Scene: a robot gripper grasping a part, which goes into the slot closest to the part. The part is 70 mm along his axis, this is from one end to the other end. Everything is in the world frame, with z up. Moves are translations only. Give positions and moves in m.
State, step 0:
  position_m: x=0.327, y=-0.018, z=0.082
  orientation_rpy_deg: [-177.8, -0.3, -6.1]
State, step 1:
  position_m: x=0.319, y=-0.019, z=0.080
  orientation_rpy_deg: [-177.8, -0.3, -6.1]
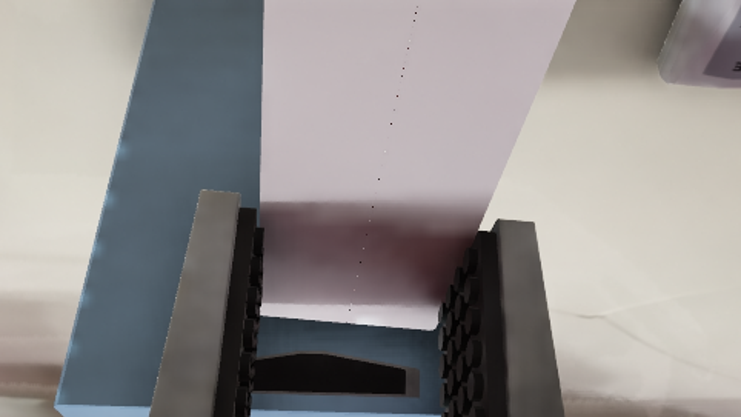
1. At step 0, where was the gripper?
x=0.327, y=-0.018, z=0.082
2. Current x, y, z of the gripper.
x=0.319, y=-0.019, z=0.080
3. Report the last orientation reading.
[-177.8, -0.3, -6.1]
